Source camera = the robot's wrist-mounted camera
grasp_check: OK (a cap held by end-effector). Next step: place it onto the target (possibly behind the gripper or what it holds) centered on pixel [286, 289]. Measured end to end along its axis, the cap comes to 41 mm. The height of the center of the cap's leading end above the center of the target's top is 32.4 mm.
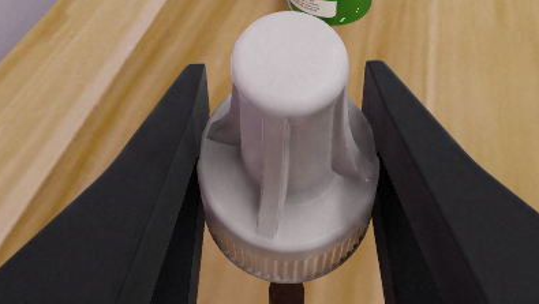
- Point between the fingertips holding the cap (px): (285, 88)
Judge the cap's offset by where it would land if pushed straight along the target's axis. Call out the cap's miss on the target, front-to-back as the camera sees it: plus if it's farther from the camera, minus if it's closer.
-2 mm
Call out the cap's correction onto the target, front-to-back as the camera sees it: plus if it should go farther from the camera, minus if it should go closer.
+2 mm
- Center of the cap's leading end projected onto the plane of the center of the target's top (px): (286, 298)
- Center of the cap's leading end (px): (287, 187)
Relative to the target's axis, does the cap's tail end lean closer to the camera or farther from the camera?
Closer
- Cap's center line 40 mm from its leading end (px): (289, 59)
